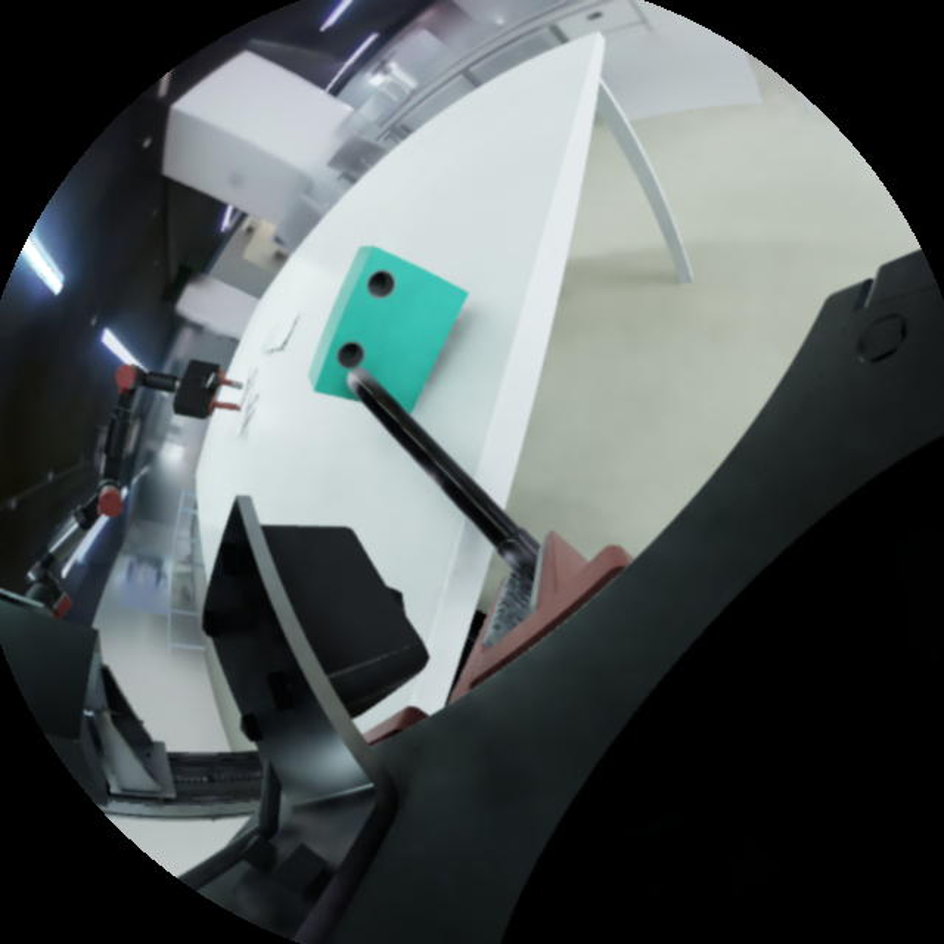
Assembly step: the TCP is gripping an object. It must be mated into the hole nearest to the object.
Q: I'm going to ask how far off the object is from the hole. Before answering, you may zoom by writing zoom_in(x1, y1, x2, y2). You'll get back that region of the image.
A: zoom_in(280, 290, 430, 440)
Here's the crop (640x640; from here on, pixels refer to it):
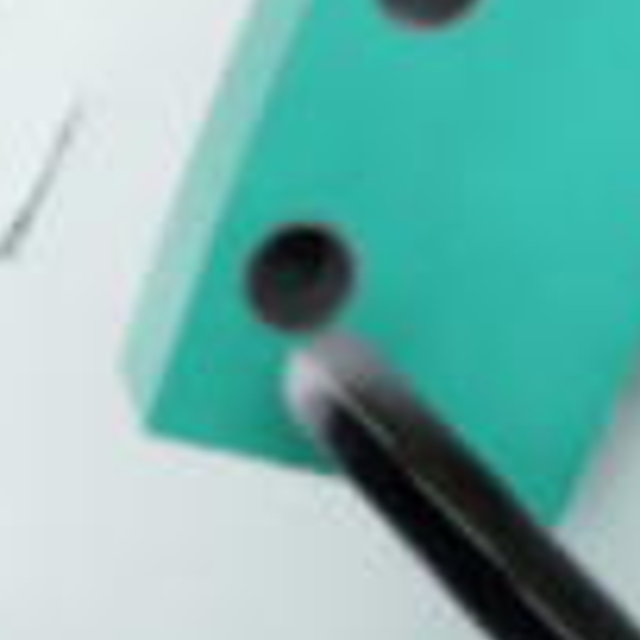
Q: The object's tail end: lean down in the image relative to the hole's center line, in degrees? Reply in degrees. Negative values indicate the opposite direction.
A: 20
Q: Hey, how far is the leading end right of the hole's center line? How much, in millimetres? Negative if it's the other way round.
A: -1.7
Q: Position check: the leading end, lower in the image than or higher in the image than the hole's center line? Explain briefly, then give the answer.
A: Leading end at (317, 365), hole at (300, 278)
Gap along the axis ≈ 10.6 mm
Pushed straight in, it lands at (294, 334)
Its miss has a component of 53.3 px down in the image
Scale that way ≈ 8.49 px/mm
Offset = 53.3 / 8.49 = 6.3 mm
Answer: Lower
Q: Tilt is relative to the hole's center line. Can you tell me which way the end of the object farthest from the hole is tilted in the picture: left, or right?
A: Right
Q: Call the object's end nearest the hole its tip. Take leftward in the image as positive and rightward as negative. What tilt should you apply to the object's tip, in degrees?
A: -13°
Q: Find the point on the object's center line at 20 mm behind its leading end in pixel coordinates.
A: (419, 477)
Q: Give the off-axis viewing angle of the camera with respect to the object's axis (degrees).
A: 48
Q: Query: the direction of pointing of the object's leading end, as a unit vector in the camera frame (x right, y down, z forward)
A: [-0.67, -0.68, 0.29]
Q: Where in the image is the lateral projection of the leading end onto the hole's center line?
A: (323, 306)
